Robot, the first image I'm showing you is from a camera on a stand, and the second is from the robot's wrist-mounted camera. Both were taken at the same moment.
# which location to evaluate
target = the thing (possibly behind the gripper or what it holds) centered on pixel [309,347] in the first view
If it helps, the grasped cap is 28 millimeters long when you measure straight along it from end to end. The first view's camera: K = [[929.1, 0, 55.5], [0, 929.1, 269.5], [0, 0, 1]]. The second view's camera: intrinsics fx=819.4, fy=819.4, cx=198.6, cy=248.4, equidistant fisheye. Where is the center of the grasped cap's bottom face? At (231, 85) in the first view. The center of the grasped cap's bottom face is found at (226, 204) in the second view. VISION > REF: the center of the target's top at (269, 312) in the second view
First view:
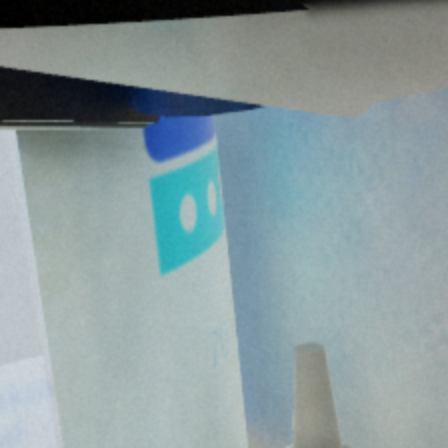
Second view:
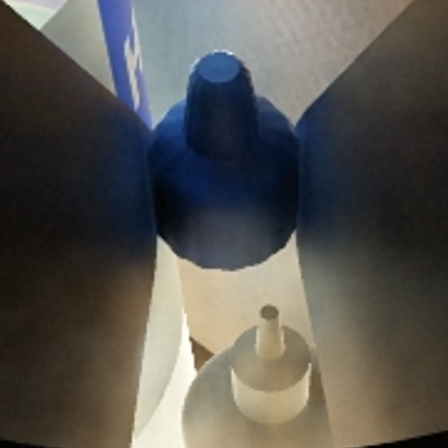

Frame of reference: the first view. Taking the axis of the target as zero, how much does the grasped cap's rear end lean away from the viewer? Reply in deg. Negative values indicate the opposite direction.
-10
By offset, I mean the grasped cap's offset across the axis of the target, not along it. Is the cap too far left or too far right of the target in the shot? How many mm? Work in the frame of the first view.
Left, 5.2 mm
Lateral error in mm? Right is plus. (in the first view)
-5.2 mm
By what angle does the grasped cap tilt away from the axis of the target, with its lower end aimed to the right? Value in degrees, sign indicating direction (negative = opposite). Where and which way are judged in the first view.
+1
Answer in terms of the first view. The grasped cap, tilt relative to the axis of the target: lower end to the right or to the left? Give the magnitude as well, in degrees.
1° right
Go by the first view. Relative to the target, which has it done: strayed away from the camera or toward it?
away
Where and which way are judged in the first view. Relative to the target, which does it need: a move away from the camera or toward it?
toward
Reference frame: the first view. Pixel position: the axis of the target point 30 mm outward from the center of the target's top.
(283, 43)
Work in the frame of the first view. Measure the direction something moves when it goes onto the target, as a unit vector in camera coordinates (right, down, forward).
[0.14, 0.96, 0.23]
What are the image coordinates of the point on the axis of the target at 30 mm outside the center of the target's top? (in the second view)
(265, 184)
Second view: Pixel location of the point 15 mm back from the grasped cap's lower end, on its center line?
(222, 138)
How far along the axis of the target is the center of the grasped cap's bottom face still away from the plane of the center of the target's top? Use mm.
26.7 mm
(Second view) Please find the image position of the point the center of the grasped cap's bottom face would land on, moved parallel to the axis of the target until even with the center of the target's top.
(236, 315)
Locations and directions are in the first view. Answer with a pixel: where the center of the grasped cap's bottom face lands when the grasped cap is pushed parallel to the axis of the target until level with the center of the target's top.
(256, 347)
